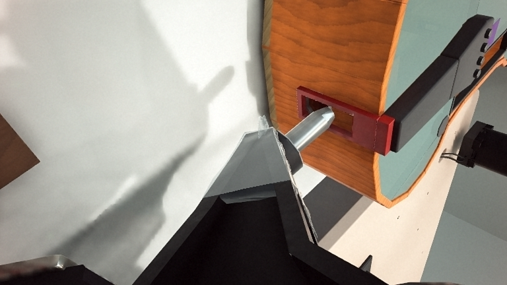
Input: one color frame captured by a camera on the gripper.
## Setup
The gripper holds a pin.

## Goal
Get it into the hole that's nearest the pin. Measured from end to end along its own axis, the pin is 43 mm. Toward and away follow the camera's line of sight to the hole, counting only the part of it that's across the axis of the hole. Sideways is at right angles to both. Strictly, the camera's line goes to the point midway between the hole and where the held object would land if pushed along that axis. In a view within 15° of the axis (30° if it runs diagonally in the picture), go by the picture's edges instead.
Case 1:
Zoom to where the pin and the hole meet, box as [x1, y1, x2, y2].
[260, 20, 420, 180]
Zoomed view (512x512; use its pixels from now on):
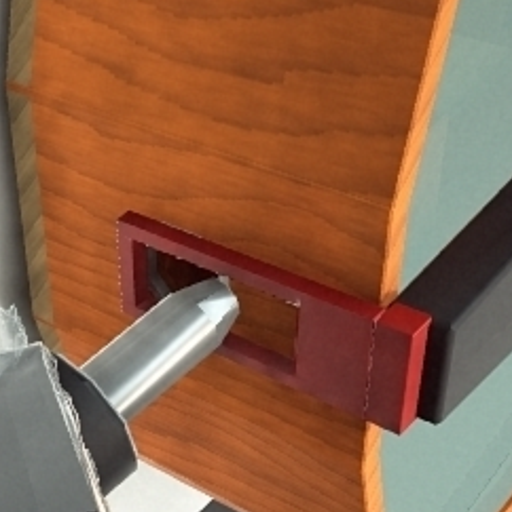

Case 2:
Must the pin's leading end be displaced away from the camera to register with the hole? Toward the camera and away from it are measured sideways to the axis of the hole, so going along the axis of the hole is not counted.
Yes

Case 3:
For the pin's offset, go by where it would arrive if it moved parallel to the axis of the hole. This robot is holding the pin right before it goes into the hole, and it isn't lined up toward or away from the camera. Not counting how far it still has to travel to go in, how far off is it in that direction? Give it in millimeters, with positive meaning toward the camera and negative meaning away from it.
+13 mm

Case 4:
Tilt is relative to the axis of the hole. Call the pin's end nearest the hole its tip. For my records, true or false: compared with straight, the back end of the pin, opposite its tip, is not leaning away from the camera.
False

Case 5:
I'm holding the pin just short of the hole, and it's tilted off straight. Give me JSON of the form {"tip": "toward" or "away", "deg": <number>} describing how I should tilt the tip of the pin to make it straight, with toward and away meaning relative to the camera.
{"tip": "away", "deg": 18}
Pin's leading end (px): (224, 294)
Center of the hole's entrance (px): (212, 305)
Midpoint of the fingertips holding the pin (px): (7, 408)
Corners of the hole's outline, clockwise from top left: (137, 243), (295, 308), (292, 371), (140, 303)
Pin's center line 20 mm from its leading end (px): (98, 398)
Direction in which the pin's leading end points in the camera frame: [0.76, -0.62, 0.19]
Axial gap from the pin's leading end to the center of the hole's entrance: 9 mm
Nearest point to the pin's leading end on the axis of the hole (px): (172, 339)
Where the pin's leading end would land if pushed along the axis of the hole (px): (266, 259)
